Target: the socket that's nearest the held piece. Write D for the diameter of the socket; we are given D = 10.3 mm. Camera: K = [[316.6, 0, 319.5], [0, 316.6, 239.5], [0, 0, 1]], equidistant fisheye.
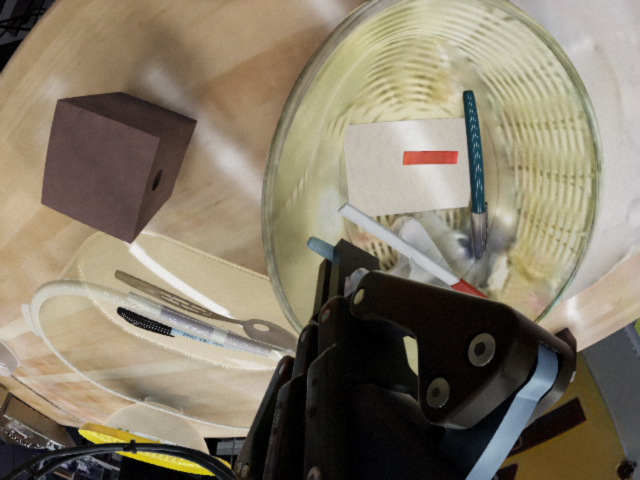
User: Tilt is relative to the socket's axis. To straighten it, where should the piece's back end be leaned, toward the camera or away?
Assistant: It should be leaned away from the camera.
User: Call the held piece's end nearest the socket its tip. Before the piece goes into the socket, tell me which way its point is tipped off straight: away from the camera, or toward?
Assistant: Away
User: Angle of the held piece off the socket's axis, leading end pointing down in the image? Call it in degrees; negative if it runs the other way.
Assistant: -7
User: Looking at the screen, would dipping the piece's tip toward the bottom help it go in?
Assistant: Yes
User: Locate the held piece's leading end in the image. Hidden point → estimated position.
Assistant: (308, 240)
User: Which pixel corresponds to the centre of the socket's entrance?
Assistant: (157, 180)
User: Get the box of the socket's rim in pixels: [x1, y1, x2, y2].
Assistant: [152, 168, 162, 191]
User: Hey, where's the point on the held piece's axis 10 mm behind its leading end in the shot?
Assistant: (327, 250)
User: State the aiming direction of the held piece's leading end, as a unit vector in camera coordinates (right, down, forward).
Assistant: [-0.86, -0.47, -0.20]
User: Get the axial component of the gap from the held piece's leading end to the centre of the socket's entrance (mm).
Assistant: 73 mm
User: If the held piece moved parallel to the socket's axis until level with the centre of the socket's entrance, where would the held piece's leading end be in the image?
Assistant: (155, 179)
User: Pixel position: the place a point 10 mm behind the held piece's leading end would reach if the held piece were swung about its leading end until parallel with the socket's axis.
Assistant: (327, 248)
